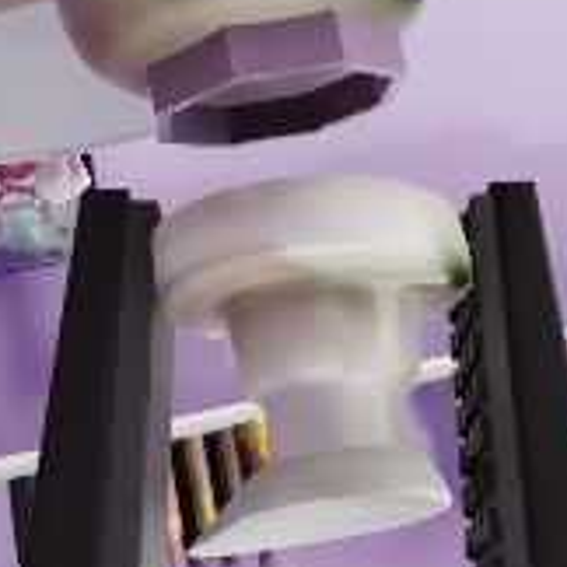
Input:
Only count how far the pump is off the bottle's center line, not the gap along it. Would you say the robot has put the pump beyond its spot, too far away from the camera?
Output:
Yes
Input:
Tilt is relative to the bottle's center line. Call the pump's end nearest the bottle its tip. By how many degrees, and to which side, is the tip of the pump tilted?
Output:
8° to the right
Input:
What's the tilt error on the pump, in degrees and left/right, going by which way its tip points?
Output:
8° right
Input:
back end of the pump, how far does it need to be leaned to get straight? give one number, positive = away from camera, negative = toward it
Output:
+10°
